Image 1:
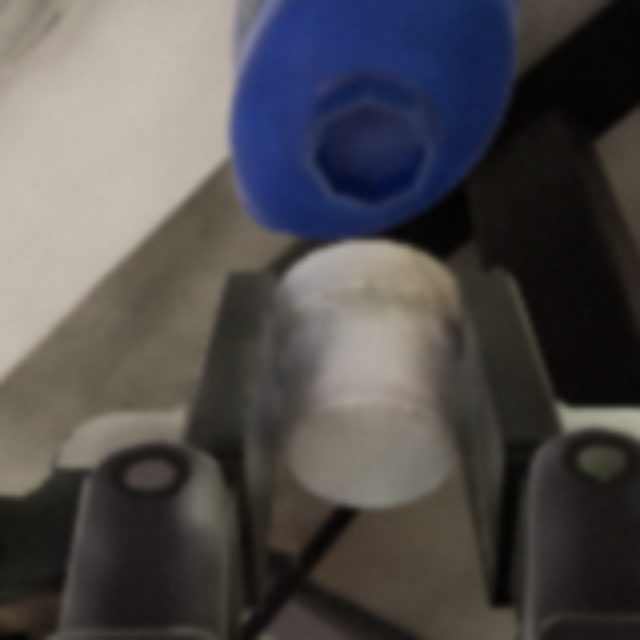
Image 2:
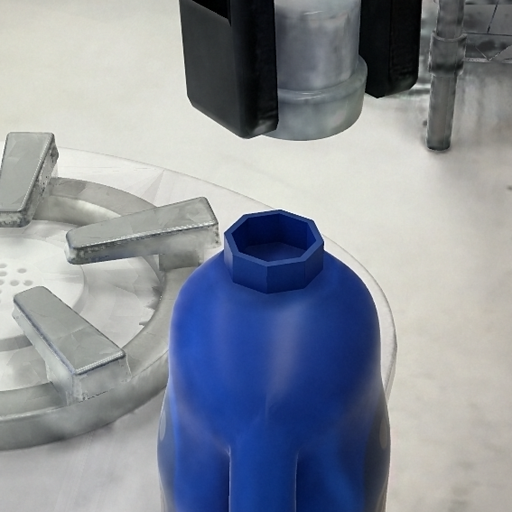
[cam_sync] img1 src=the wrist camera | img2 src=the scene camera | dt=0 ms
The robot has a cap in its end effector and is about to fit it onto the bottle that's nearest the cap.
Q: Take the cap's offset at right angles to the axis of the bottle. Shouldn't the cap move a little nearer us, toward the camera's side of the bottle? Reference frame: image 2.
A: No
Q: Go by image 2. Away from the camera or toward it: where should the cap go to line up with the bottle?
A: Away from it
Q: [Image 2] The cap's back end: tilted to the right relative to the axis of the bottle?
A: Yes
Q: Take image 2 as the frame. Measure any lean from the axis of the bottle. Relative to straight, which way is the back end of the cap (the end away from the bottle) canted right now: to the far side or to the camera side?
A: Camera side
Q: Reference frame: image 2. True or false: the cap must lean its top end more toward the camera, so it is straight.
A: False
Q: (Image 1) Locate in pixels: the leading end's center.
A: (368, 315)
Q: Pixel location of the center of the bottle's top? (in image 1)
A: (370, 156)
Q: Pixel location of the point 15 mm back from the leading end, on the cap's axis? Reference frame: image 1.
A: (369, 403)
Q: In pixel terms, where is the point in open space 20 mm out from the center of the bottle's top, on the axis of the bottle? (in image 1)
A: (368, 225)
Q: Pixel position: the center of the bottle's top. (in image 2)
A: (273, 236)
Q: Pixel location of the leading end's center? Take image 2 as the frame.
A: (292, 103)
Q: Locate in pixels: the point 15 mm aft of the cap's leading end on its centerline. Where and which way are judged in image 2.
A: (300, 30)
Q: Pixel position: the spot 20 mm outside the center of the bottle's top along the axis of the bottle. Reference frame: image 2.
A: (274, 148)
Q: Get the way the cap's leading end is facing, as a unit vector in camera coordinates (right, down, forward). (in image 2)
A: [-0.02, 0.76, 0.65]
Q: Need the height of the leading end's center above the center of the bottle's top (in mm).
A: 32.1 mm
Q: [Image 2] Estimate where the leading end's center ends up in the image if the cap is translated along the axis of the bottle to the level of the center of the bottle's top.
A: (290, 250)
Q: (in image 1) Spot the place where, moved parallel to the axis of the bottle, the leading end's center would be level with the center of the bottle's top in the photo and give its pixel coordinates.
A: (370, 189)
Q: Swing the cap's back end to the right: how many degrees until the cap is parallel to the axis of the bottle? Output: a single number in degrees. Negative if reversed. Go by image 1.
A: -1
